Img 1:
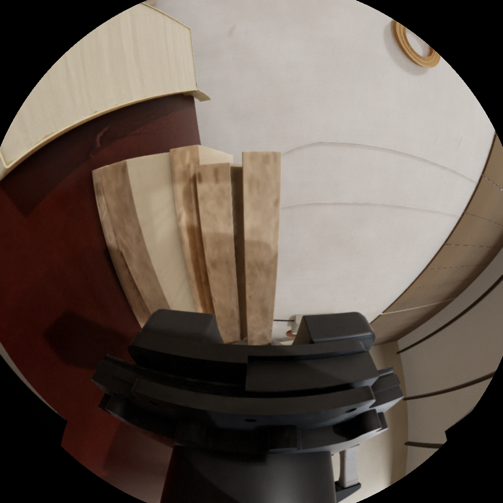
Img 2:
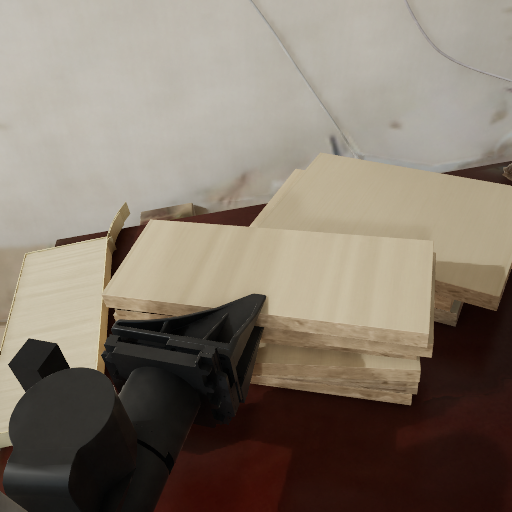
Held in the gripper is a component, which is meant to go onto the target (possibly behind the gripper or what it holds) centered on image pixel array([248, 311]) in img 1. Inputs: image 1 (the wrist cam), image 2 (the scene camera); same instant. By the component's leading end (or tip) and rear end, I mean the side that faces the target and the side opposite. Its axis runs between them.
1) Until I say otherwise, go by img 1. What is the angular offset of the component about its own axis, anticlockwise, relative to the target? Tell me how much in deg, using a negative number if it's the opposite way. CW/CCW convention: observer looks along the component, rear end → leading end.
-1
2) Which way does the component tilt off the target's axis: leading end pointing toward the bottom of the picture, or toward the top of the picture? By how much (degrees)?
Up, 1 deg
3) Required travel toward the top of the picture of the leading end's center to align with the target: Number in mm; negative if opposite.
0.4
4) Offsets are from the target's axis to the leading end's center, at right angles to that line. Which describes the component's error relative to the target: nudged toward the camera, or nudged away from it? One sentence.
It's nudged toward the camera.
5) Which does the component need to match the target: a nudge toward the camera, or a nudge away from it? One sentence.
It needs a nudge away from the camera.
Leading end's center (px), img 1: (252, 312)
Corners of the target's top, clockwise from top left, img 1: (229, 161), (248, 164), (253, 346), (249, 405)
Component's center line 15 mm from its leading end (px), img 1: (267, 312)
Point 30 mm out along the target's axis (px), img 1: (278, 312)
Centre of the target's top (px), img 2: (275, 280)
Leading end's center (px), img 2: (269, 281)
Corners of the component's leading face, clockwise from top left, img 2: (154, 231), (432, 254), (427, 348), (106, 307)
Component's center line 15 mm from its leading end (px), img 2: (267, 268)
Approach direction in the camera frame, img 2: [0.13, 0.75, 0.65]
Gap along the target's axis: 3.9 mm
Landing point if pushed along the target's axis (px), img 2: (270, 284)
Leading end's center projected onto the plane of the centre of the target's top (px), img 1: (248, 312)
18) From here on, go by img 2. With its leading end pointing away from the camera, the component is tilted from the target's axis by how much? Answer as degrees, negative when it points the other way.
0
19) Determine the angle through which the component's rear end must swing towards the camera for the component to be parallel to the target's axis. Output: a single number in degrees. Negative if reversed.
0
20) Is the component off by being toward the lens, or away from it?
Toward the lens, 3.1 mm.
